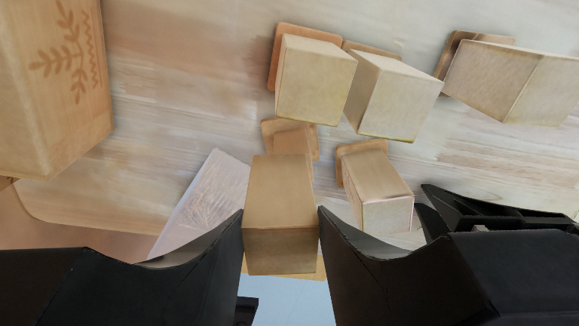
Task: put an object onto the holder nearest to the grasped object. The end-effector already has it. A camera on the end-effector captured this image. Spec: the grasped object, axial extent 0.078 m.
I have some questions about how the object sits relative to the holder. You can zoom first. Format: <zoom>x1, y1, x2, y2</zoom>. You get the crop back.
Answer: <zoom>170, 110, 360, 300</zoom>
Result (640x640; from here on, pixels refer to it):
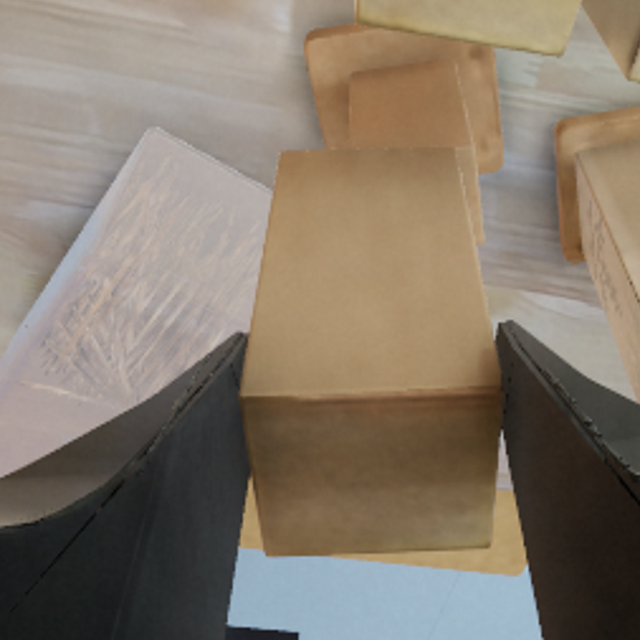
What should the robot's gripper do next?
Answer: Twist the object 7.6 degrees counterclockwise, as seen from its rear end. Move the object 12 mm right and 2 mm toward the camera. Then guide it straight on.
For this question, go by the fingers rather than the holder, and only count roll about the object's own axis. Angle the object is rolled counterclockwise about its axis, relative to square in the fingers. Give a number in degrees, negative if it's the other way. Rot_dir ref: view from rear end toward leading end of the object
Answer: -1.0
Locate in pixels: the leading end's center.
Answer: (370, 221)
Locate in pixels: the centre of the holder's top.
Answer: (419, 206)
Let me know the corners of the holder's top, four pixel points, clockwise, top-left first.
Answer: (346, 163), (475, 144), (486, 245), (367, 262)
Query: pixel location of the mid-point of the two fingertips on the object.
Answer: (372, 318)
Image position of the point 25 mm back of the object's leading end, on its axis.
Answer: (372, 284)
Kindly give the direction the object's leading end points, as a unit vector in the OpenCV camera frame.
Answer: [-0.05, -0.52, 0.85]
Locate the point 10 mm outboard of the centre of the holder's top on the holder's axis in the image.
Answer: (421, 229)
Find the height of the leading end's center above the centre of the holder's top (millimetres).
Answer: 3
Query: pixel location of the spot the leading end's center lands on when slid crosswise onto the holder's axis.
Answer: (419, 213)
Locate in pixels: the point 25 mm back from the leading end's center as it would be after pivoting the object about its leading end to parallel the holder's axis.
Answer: (371, 286)
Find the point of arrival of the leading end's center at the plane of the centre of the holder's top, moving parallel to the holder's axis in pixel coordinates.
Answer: (370, 214)
